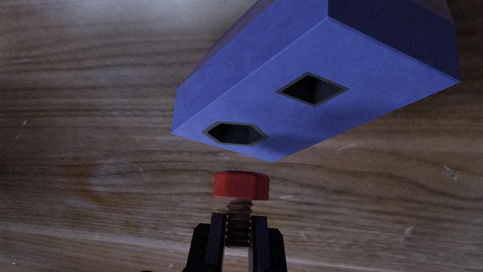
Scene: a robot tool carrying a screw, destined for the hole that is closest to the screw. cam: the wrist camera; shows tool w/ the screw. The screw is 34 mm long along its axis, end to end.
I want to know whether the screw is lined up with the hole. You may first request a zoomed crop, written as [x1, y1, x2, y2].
[140, 62, 350, 272]
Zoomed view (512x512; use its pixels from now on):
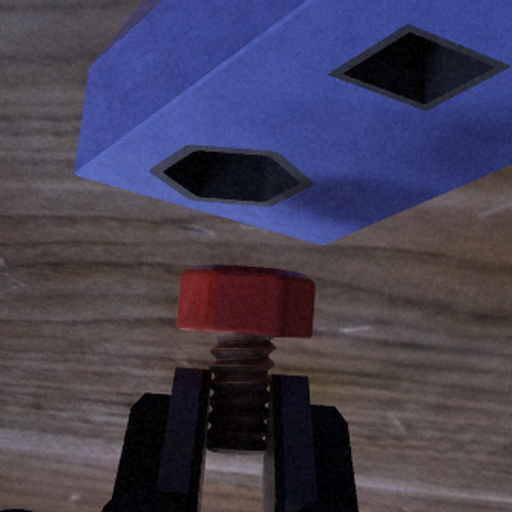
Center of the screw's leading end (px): (249, 269)
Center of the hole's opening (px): (231, 177)
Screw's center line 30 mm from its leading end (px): (236, 432)
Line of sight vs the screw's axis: 86°
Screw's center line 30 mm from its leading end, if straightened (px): (236, 430)
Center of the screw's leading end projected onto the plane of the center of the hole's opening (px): (256, 179)

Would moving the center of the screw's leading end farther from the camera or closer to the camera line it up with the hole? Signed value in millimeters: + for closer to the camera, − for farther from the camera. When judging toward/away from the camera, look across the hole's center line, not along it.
-0.2

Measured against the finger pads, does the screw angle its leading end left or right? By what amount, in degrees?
0°

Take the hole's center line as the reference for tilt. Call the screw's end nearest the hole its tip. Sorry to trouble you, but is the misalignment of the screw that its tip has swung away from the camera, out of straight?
No

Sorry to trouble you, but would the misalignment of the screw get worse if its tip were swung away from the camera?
No
